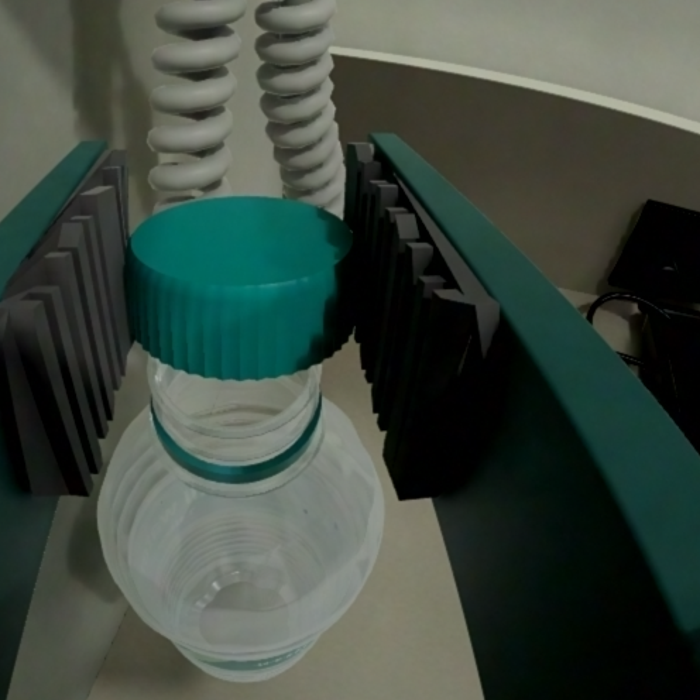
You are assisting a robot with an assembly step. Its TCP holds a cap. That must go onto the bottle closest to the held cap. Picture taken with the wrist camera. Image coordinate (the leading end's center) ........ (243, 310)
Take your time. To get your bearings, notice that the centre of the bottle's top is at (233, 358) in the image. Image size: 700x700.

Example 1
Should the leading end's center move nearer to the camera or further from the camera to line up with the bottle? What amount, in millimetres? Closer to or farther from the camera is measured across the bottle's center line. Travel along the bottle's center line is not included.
0.4 mm further
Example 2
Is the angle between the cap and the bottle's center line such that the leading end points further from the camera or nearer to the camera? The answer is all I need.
Nearer
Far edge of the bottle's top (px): (232, 293)
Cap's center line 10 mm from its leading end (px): (242, 246)
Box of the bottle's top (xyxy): [146, 293, 322, 436]
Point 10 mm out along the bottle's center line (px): (231, 317)
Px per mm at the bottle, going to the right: 6.3
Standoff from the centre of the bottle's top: 11.9 mm
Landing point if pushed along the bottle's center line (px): (244, 360)
